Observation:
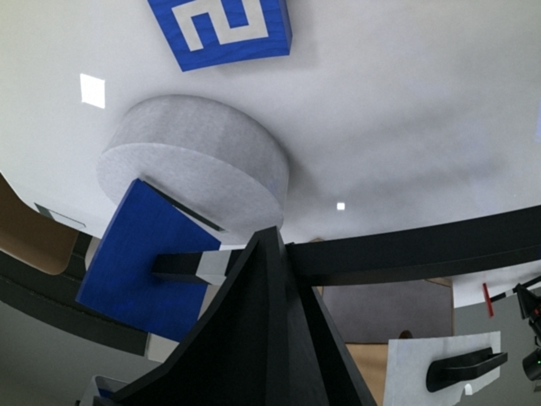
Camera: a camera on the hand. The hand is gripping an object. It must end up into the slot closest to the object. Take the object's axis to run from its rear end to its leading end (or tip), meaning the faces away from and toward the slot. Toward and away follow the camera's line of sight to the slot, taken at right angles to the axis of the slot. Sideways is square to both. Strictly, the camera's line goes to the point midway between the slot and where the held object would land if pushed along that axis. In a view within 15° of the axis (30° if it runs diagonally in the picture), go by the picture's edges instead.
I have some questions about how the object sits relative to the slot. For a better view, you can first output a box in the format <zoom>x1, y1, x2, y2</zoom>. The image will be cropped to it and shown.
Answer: <zoom>40, 100, 310, 370</zoom>
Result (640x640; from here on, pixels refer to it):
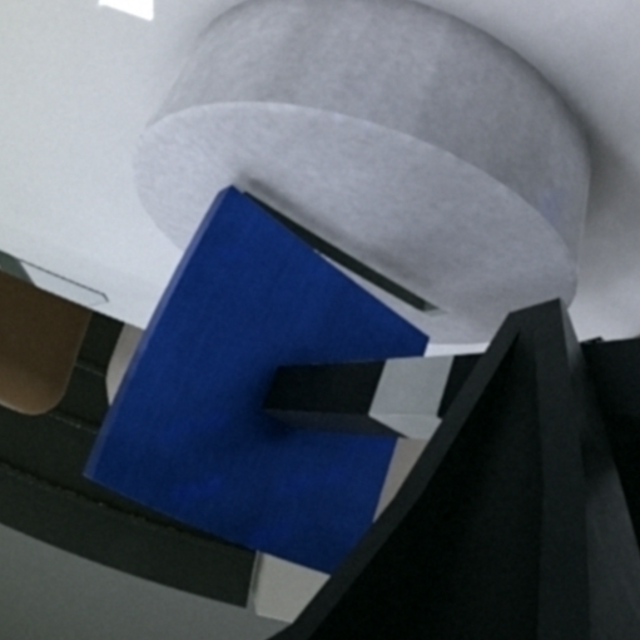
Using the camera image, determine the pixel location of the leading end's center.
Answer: (331, 271)
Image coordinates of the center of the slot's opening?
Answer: (342, 259)
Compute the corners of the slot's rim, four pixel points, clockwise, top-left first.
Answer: (231, 199), (245, 190), (440, 308), (421, 312)
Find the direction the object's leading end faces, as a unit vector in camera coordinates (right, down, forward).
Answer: [0.20, -0.81, 0.55]
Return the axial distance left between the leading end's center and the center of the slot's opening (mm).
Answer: 10.2 mm
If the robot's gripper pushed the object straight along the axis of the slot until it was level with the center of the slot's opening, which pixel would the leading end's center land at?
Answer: (341, 238)
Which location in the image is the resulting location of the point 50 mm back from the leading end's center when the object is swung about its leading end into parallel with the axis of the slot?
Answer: (283, 449)
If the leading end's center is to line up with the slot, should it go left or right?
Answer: Right
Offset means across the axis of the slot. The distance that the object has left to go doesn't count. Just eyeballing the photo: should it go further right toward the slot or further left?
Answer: It should go further right.
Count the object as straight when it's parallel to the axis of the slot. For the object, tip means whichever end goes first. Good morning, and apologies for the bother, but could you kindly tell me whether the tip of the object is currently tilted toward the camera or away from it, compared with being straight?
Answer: Away
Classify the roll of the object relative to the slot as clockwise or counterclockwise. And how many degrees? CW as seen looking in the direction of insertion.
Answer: Clockwise, 1.1 degrees
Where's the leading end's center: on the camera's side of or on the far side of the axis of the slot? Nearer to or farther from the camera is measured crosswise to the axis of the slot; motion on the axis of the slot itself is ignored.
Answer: Camera's side
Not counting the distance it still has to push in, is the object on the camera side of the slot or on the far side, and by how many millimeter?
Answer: On the camera side, 13.5 mm.
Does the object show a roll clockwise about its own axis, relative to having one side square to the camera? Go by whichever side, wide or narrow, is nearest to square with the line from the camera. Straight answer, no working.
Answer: Yes
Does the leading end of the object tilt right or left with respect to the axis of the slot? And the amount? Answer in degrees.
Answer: Right, 6.1 degrees
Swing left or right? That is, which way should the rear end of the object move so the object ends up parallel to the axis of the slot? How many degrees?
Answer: Right, 6.1 degrees
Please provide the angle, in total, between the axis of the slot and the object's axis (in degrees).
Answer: 6.7 degrees
